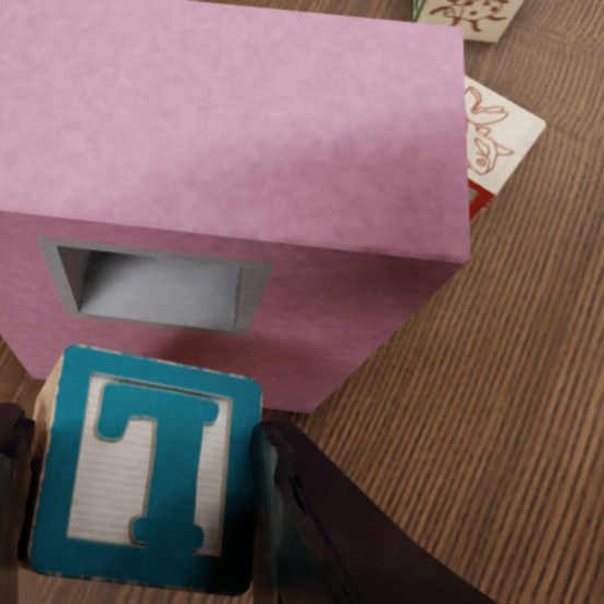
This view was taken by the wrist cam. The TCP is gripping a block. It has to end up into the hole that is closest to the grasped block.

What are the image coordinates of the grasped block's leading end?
(141, 382)

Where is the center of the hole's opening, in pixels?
(155, 293)

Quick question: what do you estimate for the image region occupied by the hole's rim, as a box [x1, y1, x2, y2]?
[56, 245, 253, 331]

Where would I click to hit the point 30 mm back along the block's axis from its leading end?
(116, 578)

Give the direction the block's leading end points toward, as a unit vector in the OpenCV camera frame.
[0.11, -0.93, 0.36]

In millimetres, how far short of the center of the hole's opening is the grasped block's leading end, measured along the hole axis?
17.5 mm

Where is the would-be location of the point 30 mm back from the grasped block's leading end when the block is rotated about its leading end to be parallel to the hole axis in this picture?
(112, 578)

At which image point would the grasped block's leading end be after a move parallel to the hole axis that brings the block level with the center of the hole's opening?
(155, 285)

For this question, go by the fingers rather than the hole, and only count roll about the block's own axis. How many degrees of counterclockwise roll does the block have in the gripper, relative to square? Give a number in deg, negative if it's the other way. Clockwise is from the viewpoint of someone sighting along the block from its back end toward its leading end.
-15

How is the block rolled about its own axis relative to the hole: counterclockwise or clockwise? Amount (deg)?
clockwise, 17 degrees

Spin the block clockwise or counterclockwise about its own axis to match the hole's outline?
counterclockwise

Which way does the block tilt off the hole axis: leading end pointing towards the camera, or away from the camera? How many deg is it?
away, 1 degree

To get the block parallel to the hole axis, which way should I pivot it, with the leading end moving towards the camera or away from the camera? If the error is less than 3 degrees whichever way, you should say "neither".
neither

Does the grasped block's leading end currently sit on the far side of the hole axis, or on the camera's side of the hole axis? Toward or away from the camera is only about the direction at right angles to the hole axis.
camera's side

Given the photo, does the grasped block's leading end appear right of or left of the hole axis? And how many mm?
left, 0.2 mm

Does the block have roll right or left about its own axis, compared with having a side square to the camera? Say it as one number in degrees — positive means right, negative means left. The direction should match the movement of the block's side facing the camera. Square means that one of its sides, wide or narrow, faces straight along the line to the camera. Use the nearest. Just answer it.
13

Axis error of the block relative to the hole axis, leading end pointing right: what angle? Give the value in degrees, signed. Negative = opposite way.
-1

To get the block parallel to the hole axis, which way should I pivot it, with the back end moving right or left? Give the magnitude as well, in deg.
left, 1 degree
